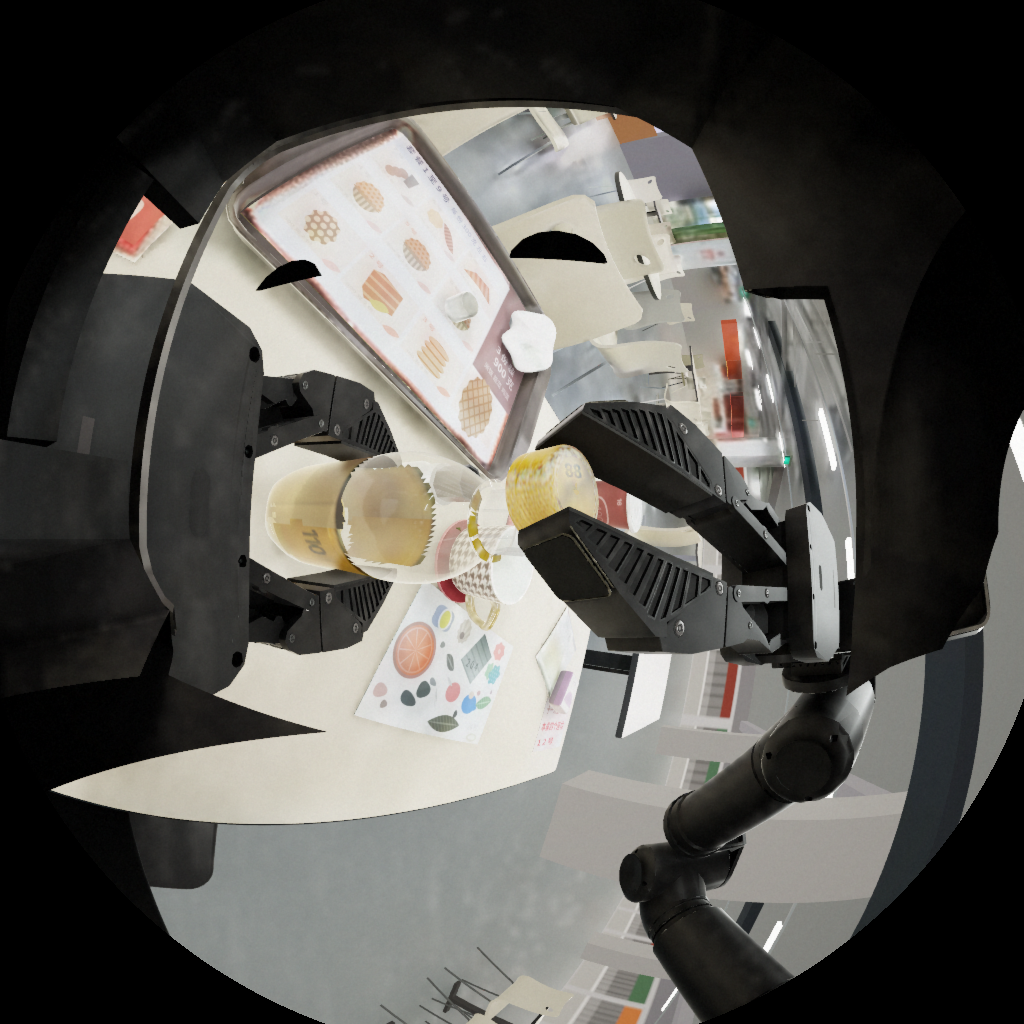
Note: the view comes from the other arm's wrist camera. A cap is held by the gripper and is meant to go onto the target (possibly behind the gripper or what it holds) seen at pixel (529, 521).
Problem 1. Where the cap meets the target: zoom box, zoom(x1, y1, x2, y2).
zoom(440, 410, 640, 610)
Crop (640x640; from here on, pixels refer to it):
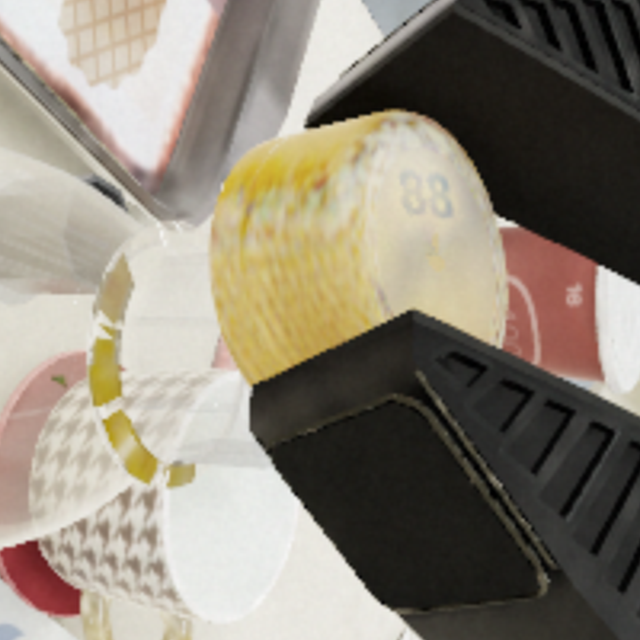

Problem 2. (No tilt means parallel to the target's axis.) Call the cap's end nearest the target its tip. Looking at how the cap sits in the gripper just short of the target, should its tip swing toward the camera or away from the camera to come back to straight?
Its tip should swing 9° toward the camera.

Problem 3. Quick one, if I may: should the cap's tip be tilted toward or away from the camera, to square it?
Toward

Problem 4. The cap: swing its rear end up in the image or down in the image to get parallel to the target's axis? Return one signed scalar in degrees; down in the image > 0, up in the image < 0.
8

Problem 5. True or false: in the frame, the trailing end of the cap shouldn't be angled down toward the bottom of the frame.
False

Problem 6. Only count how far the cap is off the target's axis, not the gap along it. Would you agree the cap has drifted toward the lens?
Yes

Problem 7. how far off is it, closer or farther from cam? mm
closer, 6 mm

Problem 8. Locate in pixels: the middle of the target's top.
(286, 358)

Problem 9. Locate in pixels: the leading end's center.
(304, 282)

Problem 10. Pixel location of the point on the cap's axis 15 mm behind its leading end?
(425, 260)

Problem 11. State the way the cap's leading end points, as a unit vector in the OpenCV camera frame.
[-0.75, 0.12, 0.65]

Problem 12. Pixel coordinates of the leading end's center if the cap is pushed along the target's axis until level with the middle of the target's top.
(259, 282)

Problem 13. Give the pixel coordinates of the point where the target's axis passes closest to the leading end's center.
(330, 359)
